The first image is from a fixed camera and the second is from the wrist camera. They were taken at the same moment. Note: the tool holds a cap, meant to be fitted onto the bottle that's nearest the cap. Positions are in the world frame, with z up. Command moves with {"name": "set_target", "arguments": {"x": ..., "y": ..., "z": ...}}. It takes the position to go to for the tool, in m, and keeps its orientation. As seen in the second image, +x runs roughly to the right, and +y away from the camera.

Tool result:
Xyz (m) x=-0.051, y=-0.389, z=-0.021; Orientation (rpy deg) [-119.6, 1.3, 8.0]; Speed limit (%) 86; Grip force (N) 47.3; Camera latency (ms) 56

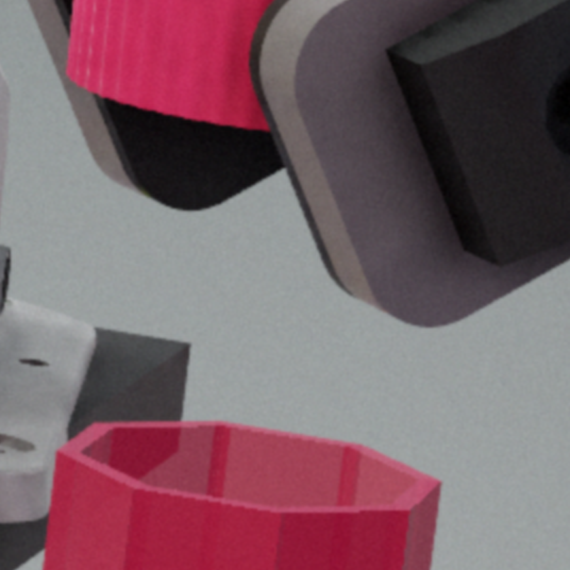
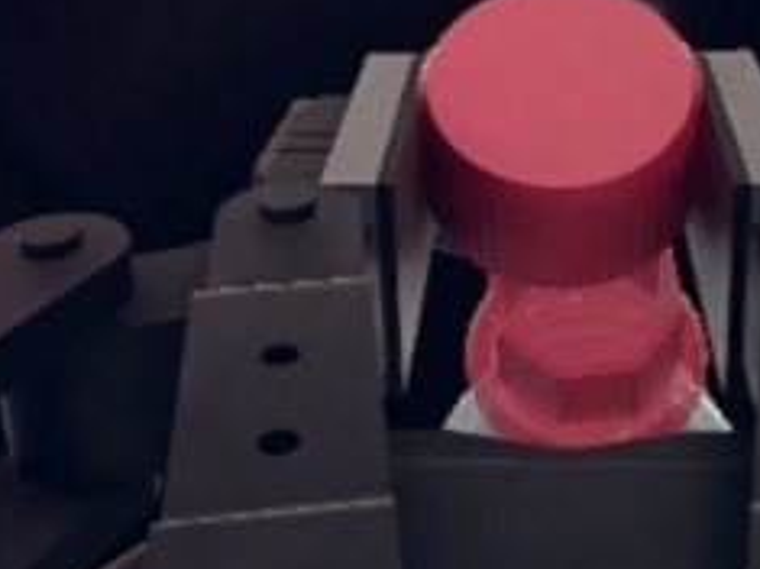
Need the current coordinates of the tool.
x=-0.051, y=-0.389, z=-0.021

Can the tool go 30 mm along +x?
{"name": "set_target", "arguments": {"x": -0.021, "y": -0.389, "z": -0.021}}

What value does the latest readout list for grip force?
47.3 N

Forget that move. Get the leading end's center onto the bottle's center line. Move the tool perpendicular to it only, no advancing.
{"name": "set_target", "arguments": {"x": -0.048, "y": -0.389, "z": -0.021}}
